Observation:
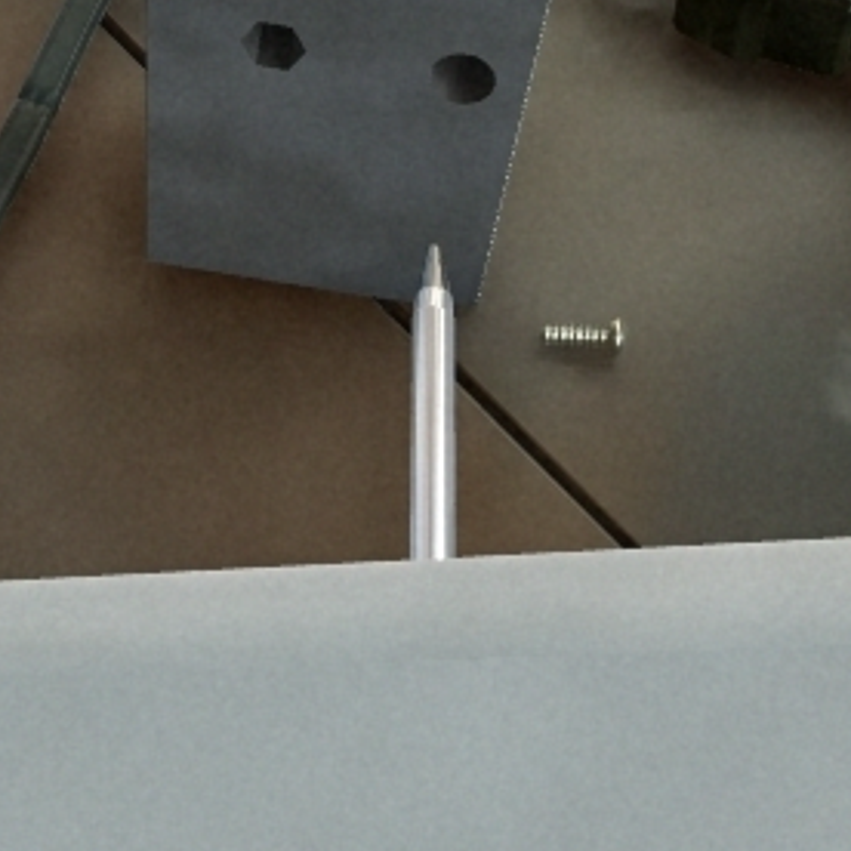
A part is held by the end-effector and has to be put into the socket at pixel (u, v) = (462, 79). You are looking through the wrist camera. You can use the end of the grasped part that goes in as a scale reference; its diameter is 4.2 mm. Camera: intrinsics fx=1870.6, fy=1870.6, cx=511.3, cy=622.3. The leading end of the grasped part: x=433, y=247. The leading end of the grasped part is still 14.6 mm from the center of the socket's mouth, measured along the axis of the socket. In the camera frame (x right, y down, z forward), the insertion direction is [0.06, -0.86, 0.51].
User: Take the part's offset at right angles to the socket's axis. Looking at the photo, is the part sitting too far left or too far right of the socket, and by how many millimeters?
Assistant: Too far left, 1 mm

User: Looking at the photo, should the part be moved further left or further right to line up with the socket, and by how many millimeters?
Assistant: Further right, 1 mm

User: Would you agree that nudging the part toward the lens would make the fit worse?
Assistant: No

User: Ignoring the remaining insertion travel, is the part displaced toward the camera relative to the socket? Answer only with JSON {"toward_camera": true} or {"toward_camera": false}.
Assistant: {"toward_camera": false}

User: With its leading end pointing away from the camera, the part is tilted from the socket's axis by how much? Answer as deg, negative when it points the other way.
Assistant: -1

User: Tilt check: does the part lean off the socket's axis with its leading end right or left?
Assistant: Left

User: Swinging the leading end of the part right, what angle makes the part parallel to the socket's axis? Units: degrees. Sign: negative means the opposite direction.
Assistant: 5

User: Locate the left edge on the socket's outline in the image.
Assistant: x=429, y=75

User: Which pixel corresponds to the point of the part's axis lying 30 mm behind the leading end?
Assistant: x=433, y=487

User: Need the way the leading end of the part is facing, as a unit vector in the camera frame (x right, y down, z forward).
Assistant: [-0.02, -0.87, 0.49]

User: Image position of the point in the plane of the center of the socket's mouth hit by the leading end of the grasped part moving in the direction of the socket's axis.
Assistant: x=444, y=145
